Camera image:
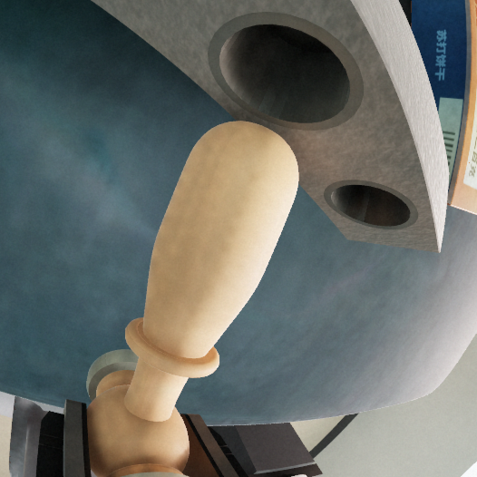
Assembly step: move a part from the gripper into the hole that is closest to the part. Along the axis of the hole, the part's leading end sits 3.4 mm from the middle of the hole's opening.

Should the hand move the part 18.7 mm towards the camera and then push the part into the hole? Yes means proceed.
No. Tilt the part's rear end 12.4 deg towards the camera, pivoting on its leading end. Then make that move, and slide it straight in.
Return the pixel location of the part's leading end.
[260, 130]
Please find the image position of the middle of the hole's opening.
[282, 79]
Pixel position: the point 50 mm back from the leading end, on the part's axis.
[191, 301]
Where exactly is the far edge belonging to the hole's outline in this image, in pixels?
[267, 115]
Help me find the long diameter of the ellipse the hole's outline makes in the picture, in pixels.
136 px
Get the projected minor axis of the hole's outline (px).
90 px
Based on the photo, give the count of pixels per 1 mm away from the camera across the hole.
2.9
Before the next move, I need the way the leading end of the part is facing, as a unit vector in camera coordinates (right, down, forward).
[0.38, -0.92, -0.03]
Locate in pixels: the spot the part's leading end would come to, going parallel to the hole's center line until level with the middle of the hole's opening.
[264, 121]
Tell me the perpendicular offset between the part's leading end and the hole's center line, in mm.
18.7 mm
